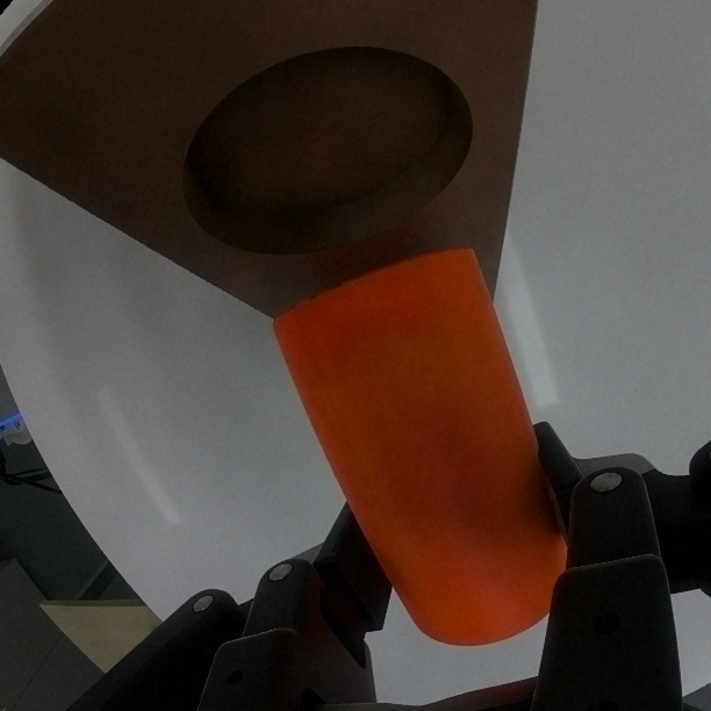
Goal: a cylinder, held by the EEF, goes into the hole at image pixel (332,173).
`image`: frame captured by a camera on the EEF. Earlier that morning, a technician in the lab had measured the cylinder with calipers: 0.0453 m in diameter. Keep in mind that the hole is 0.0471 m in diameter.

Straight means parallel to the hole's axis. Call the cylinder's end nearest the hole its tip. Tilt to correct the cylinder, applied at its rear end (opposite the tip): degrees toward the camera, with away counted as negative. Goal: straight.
18.0°

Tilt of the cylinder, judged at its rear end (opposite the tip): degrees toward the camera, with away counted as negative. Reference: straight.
-18.0°

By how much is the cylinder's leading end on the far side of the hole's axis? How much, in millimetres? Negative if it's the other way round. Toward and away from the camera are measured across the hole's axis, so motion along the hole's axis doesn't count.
+28

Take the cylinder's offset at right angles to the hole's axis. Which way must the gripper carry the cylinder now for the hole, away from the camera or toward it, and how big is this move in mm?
Toward the camera, 28 mm.

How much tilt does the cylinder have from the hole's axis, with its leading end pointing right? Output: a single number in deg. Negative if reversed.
-2.4

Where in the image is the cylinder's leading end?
(371,286)

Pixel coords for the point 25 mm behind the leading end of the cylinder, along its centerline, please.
(412,394)

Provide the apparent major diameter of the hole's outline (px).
299 px

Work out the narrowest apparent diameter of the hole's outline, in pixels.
194 px

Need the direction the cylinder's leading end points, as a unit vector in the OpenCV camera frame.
[-0.34, -0.92, -0.18]

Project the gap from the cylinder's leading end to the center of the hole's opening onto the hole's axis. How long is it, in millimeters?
9 mm

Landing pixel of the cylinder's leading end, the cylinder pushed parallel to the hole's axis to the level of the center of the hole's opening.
(360,251)

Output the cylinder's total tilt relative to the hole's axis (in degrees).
18.1°
